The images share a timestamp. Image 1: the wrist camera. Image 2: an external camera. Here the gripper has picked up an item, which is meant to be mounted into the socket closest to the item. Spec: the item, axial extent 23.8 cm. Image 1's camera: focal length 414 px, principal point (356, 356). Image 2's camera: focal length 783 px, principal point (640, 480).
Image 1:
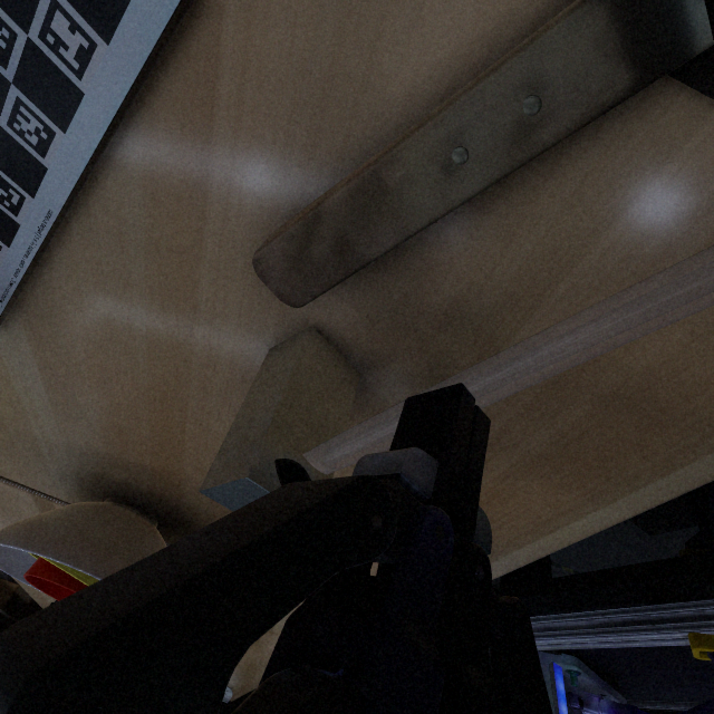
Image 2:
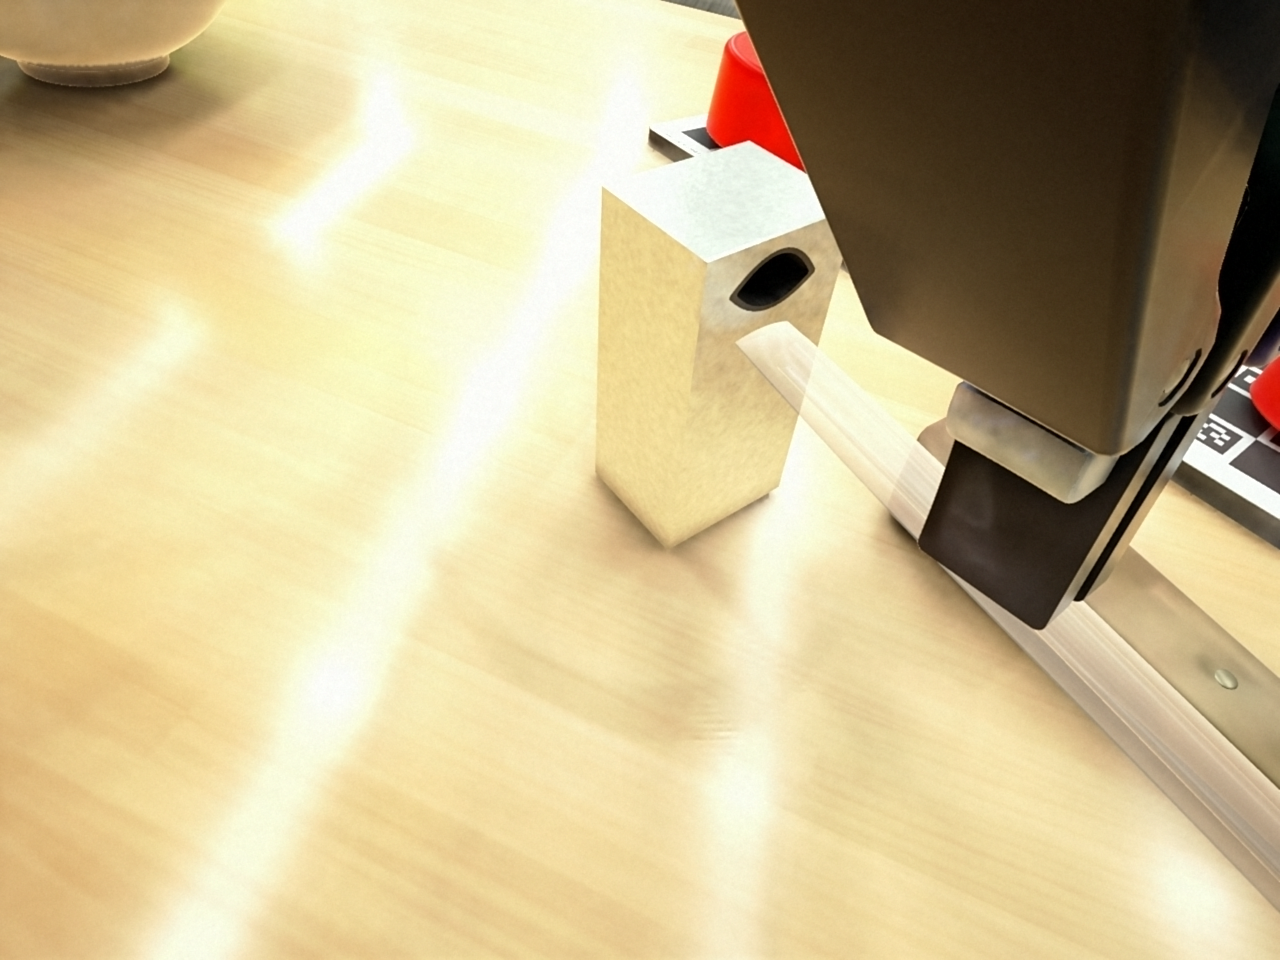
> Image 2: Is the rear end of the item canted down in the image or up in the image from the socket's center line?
down
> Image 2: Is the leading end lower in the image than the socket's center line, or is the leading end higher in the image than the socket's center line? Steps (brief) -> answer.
Leading end at (761, 331), socket at (774, 279)
Gap along the axis ≈ 3.2 mm
Pushed straight in, it lands at (750, 322)
Its miss has a component of 48.7 px down in the image
Scale that way ≈ 5.72 px/mm
Offset = 48.7 / 5.72 = 8.5 mm
Answer: lower
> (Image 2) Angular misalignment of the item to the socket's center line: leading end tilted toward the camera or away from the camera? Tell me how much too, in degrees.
7° toward
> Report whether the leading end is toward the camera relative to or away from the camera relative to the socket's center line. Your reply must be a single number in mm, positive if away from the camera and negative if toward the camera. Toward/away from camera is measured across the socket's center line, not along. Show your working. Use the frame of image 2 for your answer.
Image 2: leading end at (761, 331), socket at (774, 279)
Image 1: leading end at (314, 465), socket at (295, 479)
Let g be the gap along the axis, d the offset away from image 2's camera, and s the offset downward in image 2
s ≈ 8.5 mm
In image 2 it looks 3.5 mm out along the axis: 0.84 g + 0.55 d - 0.02 s = 3.5
In image 1 it looks -3.2 mm across the axis (down is positive): -0.99 d - 0.17 s = -3.2
Solving: g = 3.2 mm, d = 1.8 mm
Answer: 1.8
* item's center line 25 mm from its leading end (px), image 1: (366, 440)
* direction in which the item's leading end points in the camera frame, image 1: [-0.76, 0.46, 0.46]
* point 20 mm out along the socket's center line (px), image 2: (857, 337)
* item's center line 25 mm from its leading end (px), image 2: (857, 426)
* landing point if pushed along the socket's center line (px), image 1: (309, 466)
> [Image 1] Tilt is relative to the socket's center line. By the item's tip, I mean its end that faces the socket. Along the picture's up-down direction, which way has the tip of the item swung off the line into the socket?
Downward
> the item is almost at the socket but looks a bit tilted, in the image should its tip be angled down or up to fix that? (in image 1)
its tip should be angled up.
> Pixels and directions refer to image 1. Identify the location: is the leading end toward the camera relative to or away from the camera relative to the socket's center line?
away
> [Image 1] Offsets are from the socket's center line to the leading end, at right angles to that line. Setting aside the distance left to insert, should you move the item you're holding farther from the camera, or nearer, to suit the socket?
Nearer
